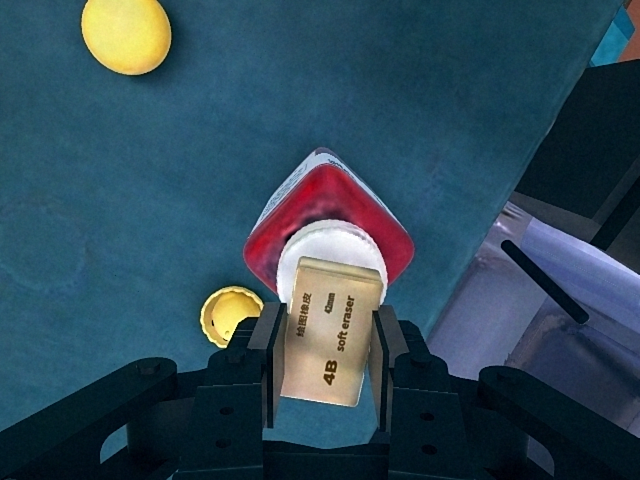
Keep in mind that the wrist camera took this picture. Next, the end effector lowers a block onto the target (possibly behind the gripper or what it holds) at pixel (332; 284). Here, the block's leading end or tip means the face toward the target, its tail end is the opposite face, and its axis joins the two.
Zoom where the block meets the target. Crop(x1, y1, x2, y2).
crop(140, 170, 450, 480)
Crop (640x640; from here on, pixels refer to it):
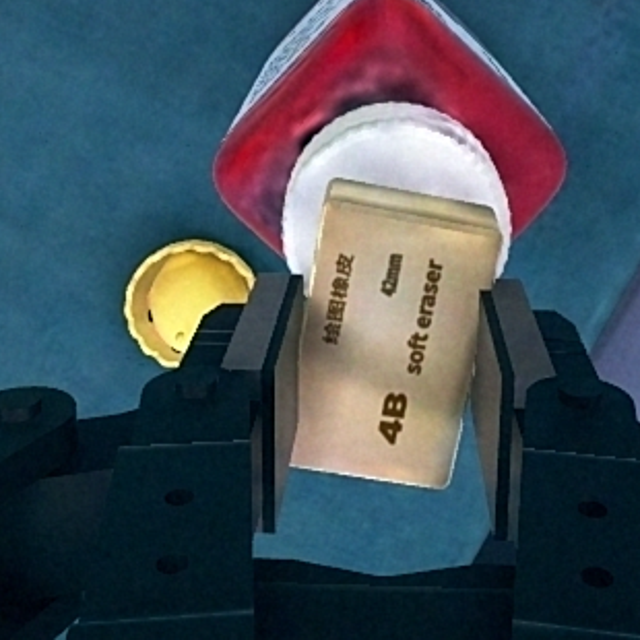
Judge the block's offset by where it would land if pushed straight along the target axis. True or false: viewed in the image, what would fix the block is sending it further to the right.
True
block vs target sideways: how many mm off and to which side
2.5 mm, left
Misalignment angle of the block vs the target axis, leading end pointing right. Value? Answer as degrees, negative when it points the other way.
2
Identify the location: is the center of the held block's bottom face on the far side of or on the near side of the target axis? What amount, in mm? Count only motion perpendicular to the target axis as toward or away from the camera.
Far side, 9.4 mm
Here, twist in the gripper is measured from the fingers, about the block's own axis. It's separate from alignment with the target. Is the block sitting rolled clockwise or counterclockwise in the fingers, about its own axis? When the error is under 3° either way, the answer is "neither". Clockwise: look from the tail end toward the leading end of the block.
Clockwise
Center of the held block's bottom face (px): (388, 318)
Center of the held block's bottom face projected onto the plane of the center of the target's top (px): (386, 288)
